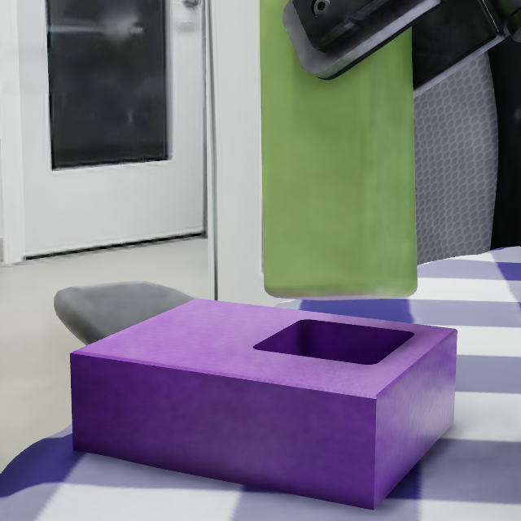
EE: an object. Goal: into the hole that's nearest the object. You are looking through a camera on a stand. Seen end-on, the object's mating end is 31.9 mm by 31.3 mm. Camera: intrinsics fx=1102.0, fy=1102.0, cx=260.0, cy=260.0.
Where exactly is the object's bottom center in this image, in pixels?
[342, 298]
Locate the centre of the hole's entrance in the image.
[335, 340]
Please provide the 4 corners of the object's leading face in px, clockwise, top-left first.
[262, 298], [371, 294], [419, 297], [317, 301]
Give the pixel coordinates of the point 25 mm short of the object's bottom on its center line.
[340, 202]
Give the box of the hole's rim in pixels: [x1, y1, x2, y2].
[248, 318, 418, 365]
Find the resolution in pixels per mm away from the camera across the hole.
1.0
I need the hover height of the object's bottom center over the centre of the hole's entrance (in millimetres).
11.7
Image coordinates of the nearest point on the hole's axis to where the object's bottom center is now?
[336, 297]
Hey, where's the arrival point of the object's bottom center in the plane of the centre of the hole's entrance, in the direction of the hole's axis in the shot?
[341, 341]
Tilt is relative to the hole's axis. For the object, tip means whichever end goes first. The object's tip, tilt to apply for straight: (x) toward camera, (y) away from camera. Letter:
y
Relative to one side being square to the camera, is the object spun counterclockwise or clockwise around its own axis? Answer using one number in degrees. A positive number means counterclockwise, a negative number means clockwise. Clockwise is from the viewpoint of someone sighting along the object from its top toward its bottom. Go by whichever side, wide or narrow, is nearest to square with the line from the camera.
-25
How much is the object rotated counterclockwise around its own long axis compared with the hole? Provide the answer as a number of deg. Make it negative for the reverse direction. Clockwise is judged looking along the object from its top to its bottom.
-4
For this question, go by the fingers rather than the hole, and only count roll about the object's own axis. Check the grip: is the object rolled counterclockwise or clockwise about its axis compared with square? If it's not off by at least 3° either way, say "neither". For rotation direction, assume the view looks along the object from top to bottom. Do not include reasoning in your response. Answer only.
counterclockwise
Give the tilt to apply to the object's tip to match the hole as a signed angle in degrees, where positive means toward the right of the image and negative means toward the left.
-2°
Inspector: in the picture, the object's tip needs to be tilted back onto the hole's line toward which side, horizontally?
Left
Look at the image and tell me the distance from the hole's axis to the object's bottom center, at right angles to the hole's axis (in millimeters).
1.9
